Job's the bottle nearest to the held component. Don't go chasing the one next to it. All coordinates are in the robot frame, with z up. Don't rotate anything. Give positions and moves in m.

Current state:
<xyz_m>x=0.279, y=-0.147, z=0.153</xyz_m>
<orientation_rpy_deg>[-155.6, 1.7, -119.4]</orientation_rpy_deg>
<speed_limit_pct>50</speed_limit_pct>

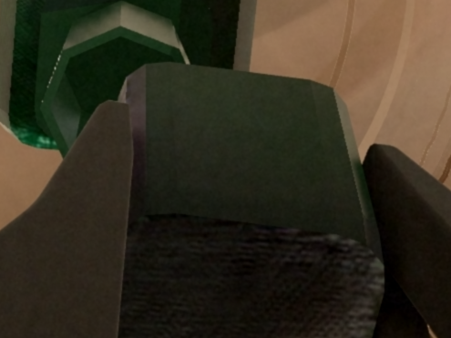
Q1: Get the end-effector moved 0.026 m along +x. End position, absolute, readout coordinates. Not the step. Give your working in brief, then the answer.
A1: Now at x=0.279, y=-0.147, z=0.153
Move by x=0.026, y=0.000, z=0.000
x: 0.279 + 0.026 = 0.305
y: -0.147 + 0.000 = -0.147
z: 0.153 + 0.000 = 0.153
Final answer: x=0.305, y=-0.147, z=0.153
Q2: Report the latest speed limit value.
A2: 50%
